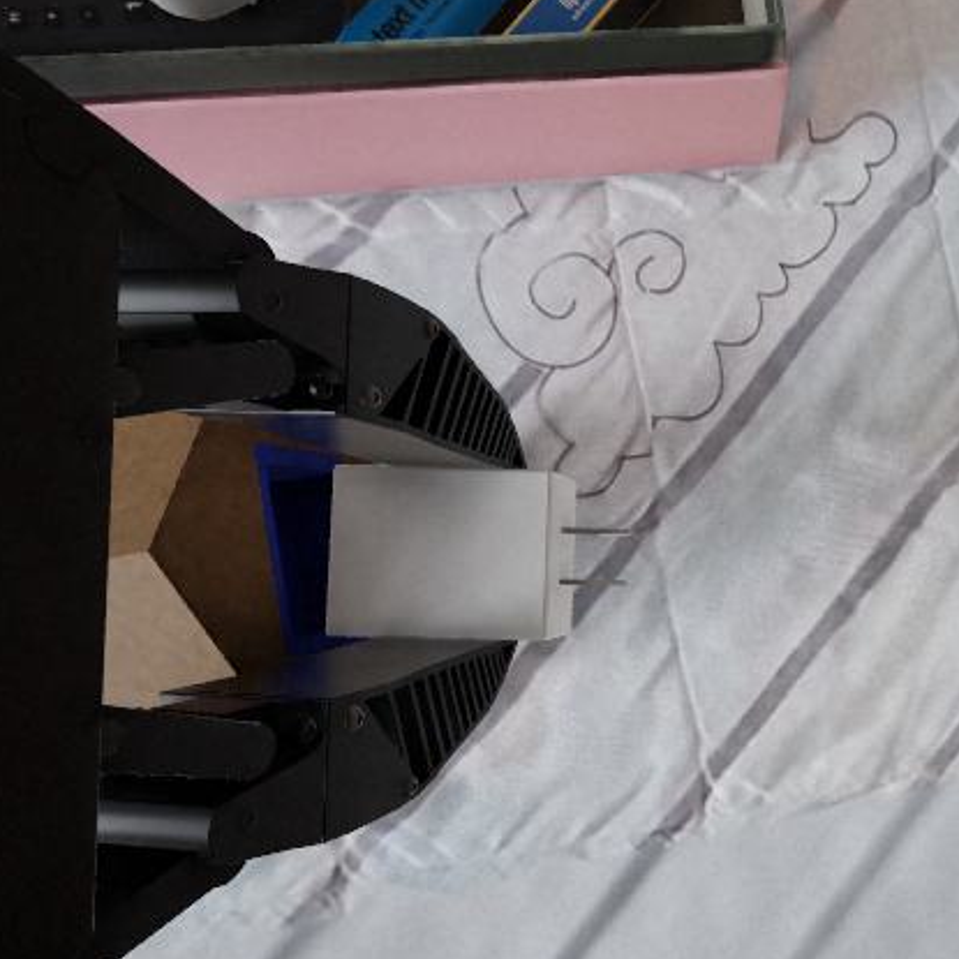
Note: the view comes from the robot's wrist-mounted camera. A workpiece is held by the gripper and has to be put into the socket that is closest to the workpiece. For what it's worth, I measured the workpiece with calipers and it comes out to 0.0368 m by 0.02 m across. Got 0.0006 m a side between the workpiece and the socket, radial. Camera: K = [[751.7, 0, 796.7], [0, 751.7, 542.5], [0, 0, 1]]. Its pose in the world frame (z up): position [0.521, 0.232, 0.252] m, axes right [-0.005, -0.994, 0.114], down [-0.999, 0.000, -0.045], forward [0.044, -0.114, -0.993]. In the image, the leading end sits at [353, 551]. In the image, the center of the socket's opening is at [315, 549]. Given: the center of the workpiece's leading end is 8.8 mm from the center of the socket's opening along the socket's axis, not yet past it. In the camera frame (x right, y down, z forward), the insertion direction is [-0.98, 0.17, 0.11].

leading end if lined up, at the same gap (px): [351, 543]
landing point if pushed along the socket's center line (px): [317, 557]

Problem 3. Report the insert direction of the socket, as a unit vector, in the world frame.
[-0.16, 0.96, -0.23]

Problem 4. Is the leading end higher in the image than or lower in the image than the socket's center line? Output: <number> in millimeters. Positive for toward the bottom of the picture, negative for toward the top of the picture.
2

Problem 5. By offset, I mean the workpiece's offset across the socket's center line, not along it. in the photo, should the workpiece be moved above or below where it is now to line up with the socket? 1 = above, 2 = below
1

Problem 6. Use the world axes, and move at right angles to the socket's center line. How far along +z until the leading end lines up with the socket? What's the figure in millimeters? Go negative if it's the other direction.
0

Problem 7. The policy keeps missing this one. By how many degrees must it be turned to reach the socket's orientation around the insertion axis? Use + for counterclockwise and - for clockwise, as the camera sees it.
1.8°

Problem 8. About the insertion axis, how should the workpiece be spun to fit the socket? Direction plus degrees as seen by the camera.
CCW 1.8°

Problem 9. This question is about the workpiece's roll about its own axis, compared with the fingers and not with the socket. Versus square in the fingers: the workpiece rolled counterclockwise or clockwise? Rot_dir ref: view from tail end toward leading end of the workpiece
clockwise
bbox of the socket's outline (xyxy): [265, 462, 360, 637]
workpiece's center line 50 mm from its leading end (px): [575, 556]

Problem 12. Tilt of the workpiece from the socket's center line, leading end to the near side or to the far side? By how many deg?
near side, 6.3°

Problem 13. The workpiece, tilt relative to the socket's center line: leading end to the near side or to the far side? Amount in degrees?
near side, 6.3°
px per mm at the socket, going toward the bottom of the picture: 4.4

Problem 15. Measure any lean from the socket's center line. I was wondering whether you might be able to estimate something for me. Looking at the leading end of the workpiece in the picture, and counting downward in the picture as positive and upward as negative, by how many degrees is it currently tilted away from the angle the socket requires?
-11.9°
